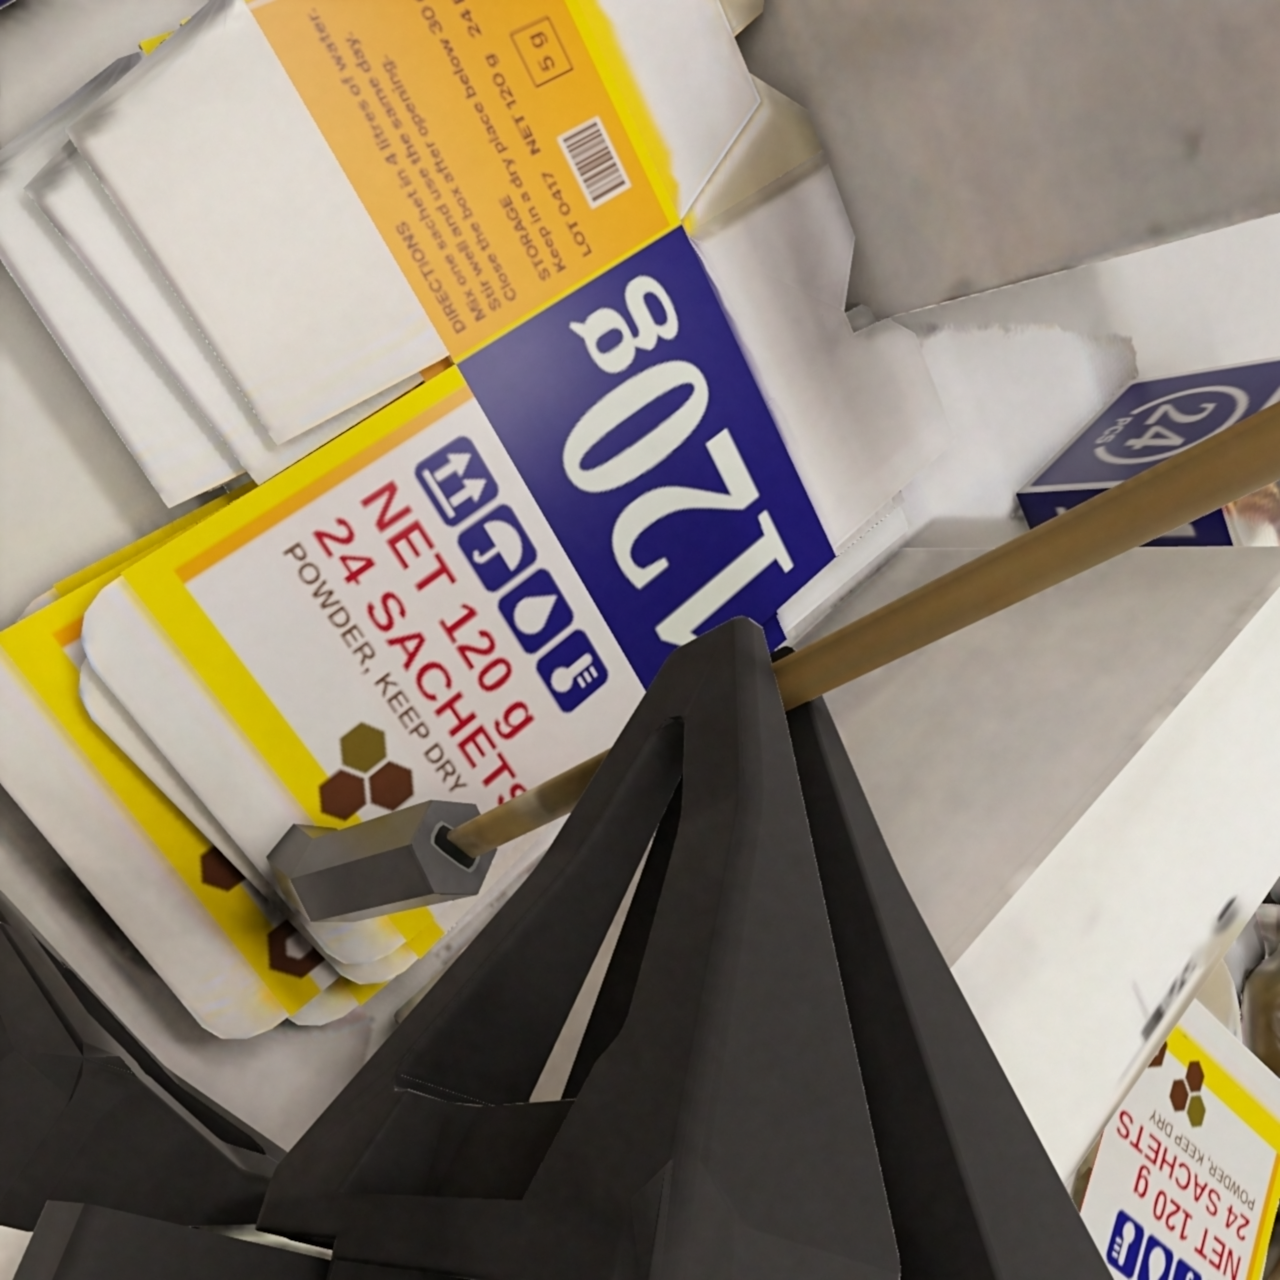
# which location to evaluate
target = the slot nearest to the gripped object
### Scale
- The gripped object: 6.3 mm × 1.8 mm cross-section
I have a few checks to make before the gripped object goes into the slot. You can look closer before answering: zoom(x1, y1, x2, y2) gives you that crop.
zoom(400, 740, 570, 910)
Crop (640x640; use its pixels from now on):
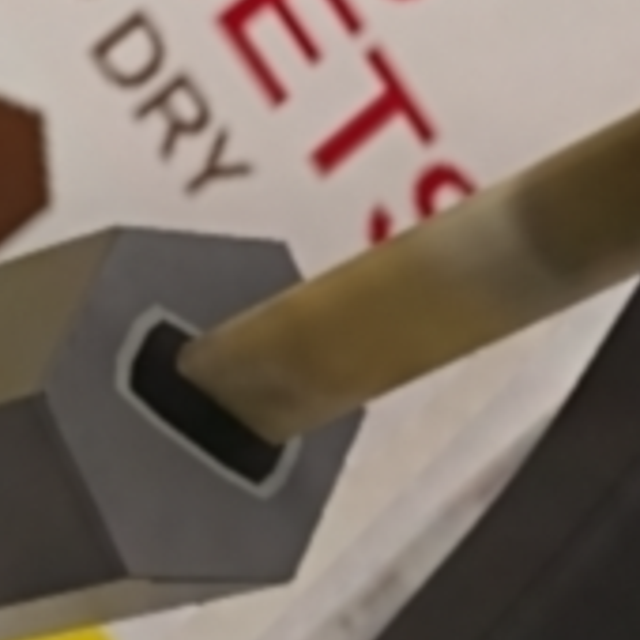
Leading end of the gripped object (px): [234, 393]
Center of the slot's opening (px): [210, 402]
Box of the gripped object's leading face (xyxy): [170, 334, 297, 451]
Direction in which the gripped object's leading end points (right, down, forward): [-0.63, 0.39, 0.67]
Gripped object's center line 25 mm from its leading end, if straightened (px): [611, 290]
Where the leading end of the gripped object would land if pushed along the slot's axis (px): [219, 397]
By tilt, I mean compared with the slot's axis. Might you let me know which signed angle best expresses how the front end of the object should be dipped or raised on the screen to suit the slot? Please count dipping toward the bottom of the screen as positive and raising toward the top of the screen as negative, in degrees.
-6°
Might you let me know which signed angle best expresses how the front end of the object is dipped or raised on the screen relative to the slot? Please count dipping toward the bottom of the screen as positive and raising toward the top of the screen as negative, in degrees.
+6°
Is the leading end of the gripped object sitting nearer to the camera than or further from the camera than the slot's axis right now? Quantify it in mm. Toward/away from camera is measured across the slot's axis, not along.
Further, 1 mm
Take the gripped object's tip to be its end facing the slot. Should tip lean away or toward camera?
toward
